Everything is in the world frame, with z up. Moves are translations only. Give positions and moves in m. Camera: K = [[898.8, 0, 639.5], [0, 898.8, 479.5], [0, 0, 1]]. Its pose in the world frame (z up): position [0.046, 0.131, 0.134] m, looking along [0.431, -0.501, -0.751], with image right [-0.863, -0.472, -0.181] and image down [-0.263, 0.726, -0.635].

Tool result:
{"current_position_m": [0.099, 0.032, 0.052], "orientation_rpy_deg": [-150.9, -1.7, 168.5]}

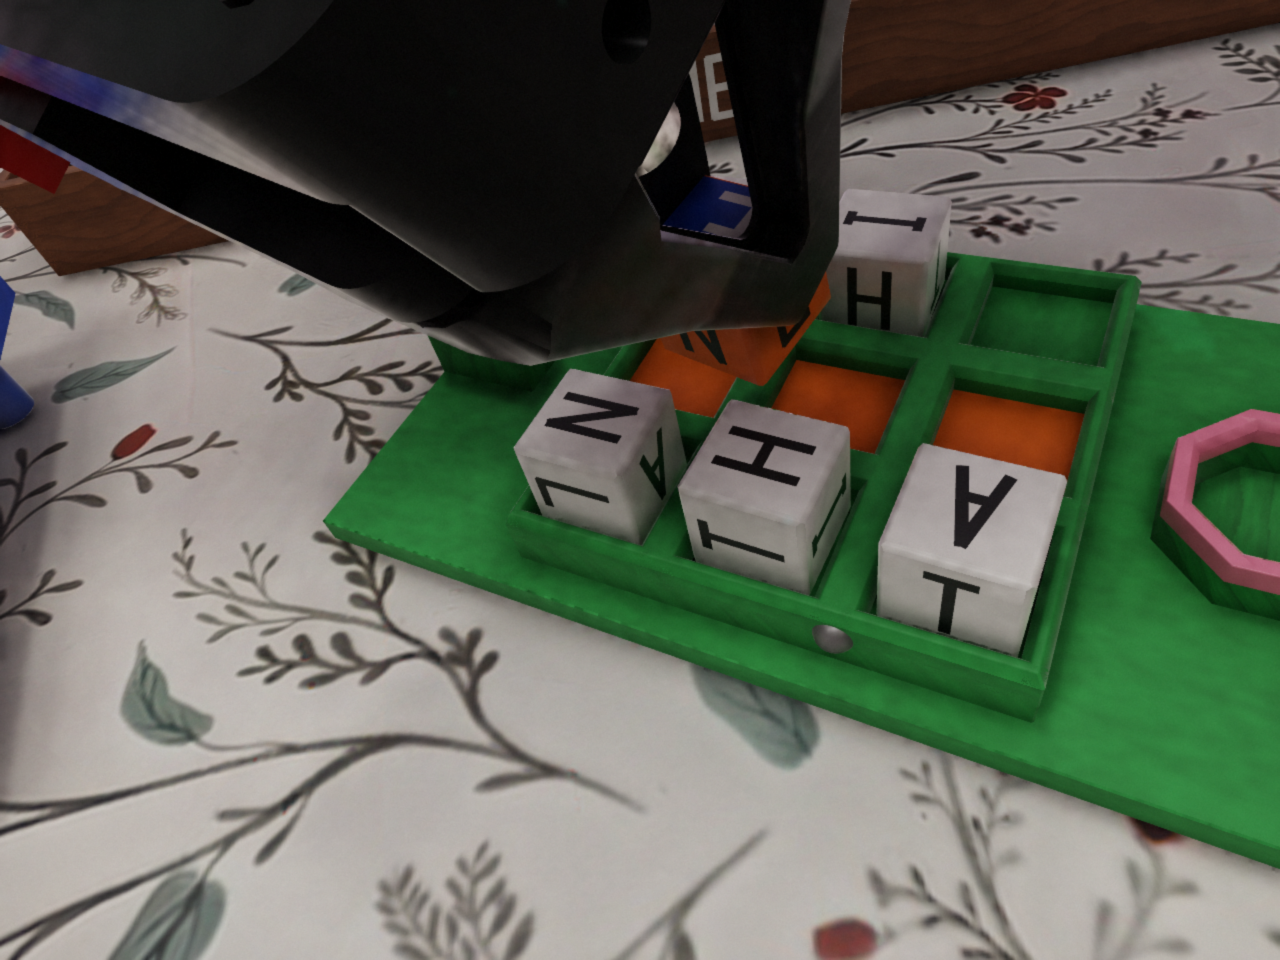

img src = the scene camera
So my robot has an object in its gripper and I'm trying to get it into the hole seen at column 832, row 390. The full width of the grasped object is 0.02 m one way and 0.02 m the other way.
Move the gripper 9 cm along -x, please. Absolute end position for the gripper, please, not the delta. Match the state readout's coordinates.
[0.009, 0.032, 0.052]

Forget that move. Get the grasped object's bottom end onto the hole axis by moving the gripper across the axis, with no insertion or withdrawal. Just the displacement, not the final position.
[-0.010, -0.010, 0.000]
